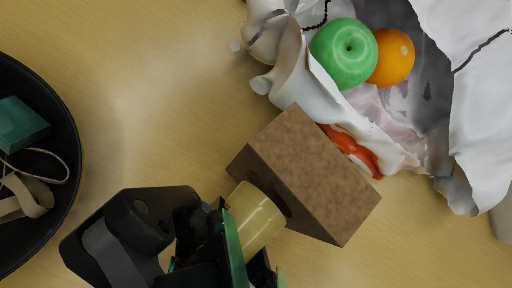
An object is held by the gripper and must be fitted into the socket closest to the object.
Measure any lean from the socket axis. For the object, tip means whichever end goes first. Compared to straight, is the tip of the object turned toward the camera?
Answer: No
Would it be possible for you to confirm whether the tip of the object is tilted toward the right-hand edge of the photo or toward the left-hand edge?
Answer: It is tilted toward the left-hand edge.
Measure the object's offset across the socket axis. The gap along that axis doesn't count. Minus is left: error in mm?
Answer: 3 mm
